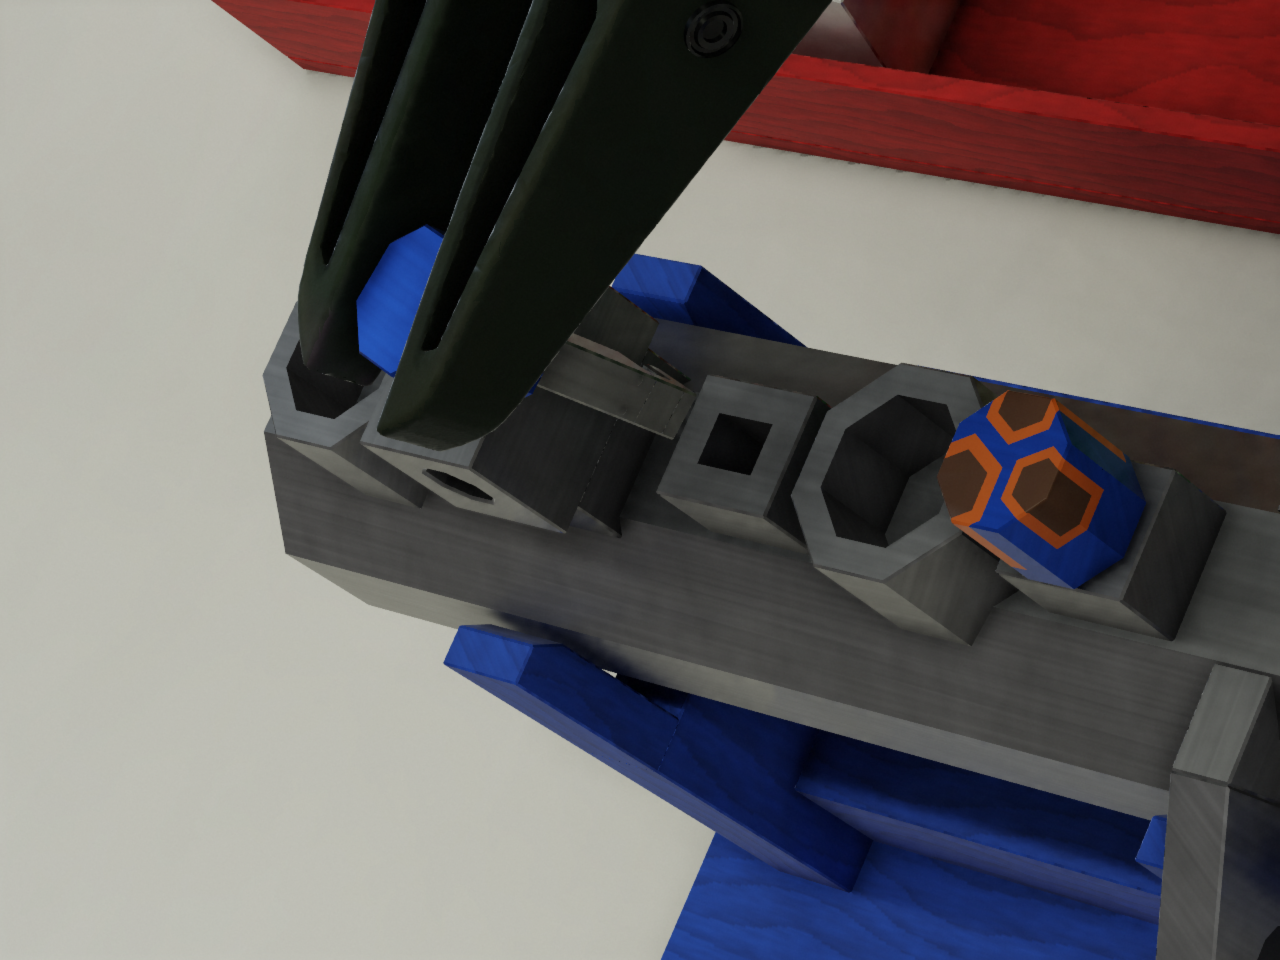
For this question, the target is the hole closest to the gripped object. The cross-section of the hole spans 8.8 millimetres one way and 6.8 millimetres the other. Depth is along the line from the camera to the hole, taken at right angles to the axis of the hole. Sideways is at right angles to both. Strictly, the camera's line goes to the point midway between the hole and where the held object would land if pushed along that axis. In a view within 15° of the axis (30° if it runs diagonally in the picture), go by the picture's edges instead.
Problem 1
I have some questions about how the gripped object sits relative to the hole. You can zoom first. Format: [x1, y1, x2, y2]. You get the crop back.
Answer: [460, 220, 820, 580]
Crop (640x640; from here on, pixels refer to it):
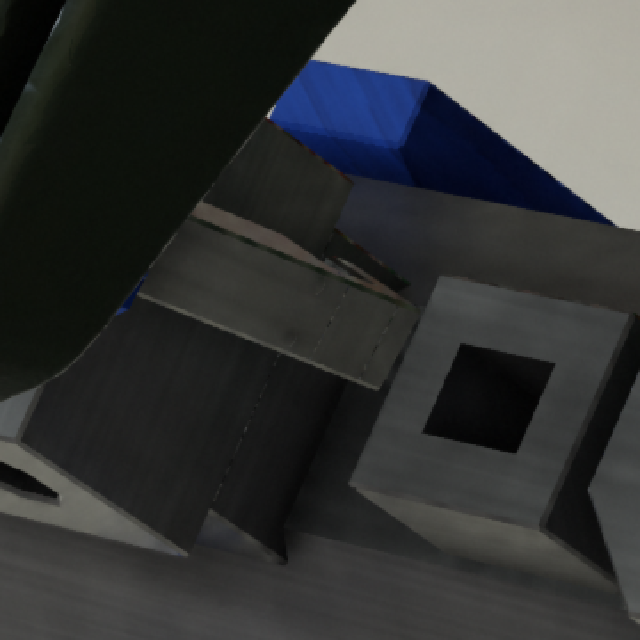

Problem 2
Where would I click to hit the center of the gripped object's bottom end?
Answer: [367, 327]

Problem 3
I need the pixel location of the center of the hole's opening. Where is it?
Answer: [488, 398]

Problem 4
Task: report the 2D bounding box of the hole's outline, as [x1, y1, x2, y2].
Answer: [421, 342, 556, 454]

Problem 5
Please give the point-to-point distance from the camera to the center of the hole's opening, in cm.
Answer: 51.7 cm

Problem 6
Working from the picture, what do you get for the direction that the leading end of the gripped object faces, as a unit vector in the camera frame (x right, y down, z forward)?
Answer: [0.67, 0.26, 0.69]

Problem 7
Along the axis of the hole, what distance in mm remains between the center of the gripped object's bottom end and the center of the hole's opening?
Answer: 15.4 mm

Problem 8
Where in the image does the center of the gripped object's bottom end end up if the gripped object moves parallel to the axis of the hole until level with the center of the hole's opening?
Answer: [502, 426]

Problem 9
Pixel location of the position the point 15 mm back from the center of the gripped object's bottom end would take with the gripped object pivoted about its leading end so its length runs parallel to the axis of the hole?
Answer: [229, 228]

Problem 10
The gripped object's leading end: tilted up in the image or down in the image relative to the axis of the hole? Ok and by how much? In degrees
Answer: up, 10°

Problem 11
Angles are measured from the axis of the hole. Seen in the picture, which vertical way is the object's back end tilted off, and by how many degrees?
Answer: Down, 10°

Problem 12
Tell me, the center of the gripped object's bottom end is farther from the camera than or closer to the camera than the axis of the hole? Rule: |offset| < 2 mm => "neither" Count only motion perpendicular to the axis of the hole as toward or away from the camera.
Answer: closer

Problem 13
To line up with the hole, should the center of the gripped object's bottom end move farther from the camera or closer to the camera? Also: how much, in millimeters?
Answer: farther, 2.6 mm

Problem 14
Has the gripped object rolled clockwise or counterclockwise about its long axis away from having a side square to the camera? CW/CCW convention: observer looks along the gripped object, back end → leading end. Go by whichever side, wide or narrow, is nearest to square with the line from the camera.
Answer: clockwise

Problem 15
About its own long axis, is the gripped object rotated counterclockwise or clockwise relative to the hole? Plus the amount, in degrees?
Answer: clockwise, 16°
